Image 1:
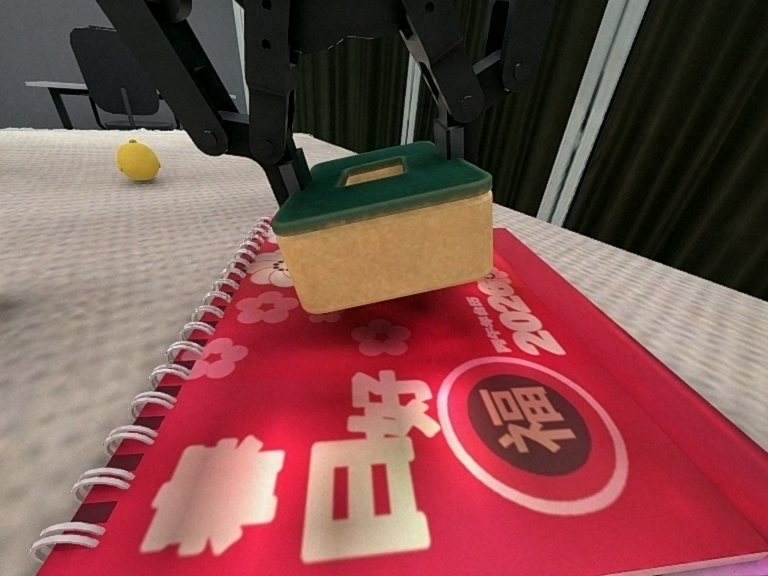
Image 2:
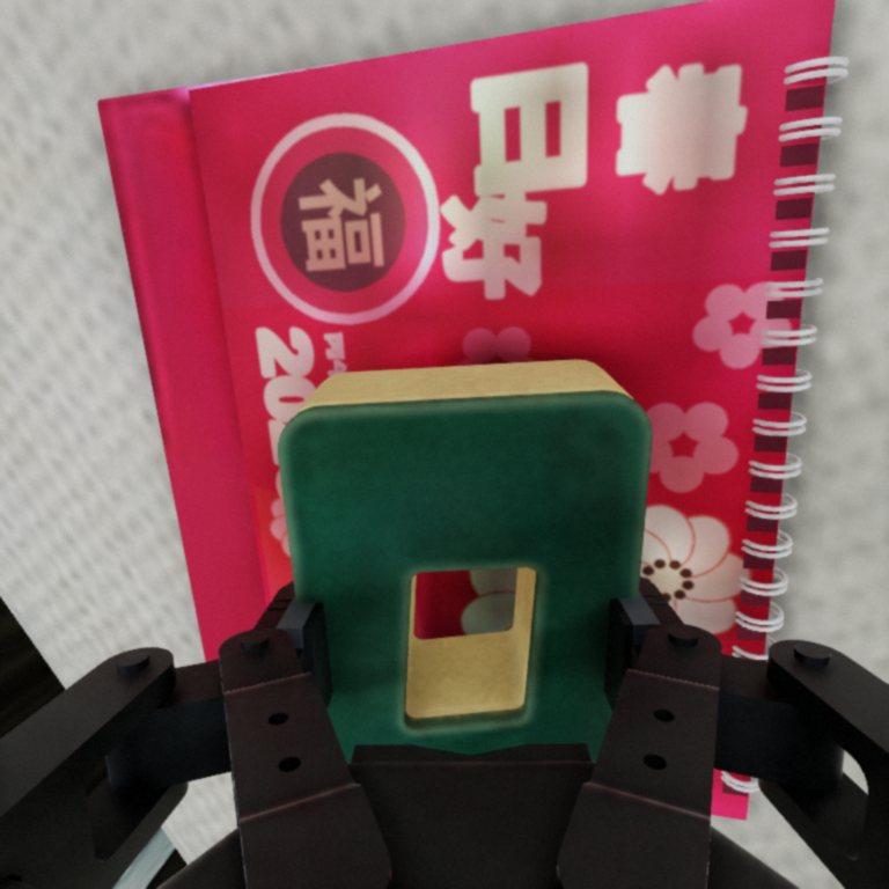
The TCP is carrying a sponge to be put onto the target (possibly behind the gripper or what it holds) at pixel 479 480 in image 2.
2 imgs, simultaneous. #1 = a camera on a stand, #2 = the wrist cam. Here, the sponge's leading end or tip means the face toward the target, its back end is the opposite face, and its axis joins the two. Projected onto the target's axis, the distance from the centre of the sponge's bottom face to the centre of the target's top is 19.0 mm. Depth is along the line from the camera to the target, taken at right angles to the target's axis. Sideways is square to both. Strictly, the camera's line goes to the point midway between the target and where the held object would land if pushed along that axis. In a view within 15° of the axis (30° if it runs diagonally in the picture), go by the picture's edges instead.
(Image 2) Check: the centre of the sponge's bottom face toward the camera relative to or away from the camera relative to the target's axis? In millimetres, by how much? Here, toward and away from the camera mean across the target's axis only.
Away, 17.9 mm

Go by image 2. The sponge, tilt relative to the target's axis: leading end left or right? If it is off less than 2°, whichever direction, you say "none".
Left

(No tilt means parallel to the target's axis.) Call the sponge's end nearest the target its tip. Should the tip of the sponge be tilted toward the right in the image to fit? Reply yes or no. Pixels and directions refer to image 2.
yes

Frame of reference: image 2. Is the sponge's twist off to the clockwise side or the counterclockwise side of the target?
clockwise

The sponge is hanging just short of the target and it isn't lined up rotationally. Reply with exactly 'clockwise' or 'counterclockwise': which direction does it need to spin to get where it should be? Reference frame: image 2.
counterclockwise
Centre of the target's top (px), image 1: [388, 292]
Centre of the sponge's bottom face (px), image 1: [387, 237]
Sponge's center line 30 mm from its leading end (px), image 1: [374, 174]
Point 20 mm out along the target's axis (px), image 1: [391, 253]
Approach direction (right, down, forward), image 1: [-0.07, 0.86, 0.51]
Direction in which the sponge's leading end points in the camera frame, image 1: [0.18, 0.84, 0.51]
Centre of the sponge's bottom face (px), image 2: [465, 579]
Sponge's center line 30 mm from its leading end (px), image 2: [467, 655]
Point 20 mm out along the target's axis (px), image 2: [461, 509]
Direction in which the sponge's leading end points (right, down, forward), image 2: [0.02, -0.33, 0.94]
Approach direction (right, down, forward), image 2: [0.26, -0.31, 0.91]
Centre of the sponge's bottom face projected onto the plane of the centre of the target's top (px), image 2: [480, 545]
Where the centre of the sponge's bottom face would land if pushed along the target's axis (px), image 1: [384, 272]

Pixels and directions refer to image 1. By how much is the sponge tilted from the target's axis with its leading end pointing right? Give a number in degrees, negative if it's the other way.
14

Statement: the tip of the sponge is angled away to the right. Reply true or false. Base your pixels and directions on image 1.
true
